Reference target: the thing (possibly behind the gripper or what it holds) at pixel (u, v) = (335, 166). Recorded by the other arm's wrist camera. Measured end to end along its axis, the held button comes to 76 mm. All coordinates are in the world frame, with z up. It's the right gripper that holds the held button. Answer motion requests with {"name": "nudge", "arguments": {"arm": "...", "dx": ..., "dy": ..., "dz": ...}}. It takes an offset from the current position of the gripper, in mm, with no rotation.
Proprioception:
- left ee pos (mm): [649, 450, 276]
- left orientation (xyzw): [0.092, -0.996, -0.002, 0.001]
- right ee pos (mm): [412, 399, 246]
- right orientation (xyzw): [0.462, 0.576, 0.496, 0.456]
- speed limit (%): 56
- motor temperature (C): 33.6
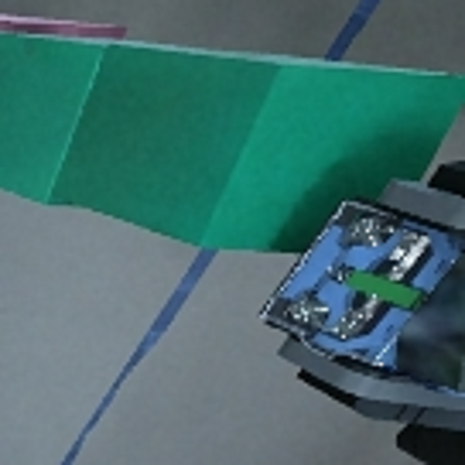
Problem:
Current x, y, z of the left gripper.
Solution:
[649, 450, 276]
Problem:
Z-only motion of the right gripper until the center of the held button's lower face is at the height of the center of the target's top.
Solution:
{"name": "nudge", "arguments": {"arm": "right", "dx": 0, "dy": 0, "dz": -11}}
